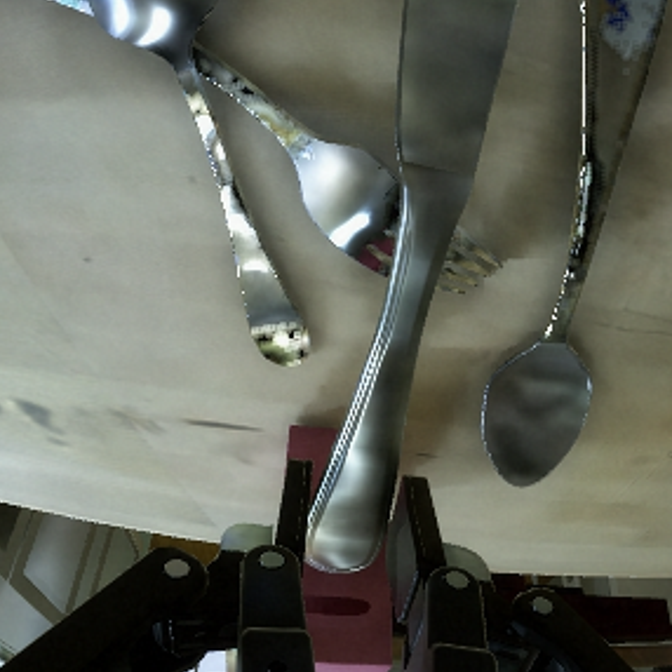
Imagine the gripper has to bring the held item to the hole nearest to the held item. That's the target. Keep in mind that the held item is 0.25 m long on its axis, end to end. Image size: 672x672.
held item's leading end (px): [334, 569]
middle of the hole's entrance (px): [332, 605]
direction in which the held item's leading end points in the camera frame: [-0.16, 0.76, 0.63]
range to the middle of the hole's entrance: 18.9 cm
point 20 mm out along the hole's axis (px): [338, 584]
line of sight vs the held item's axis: 34°
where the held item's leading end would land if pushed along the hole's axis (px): [330, 585]
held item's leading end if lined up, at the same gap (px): [336, 590]

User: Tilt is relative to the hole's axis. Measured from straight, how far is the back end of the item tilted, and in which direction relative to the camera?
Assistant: 10°, away from the camera

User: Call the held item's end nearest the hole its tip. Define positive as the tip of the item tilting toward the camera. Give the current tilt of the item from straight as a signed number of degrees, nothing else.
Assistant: 10

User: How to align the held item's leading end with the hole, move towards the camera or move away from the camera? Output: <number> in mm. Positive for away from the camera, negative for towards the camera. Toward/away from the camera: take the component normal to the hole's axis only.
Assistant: -7

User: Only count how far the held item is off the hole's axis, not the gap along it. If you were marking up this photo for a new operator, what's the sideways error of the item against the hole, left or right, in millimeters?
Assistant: Left, 2 mm

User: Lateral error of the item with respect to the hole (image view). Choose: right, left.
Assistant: Left
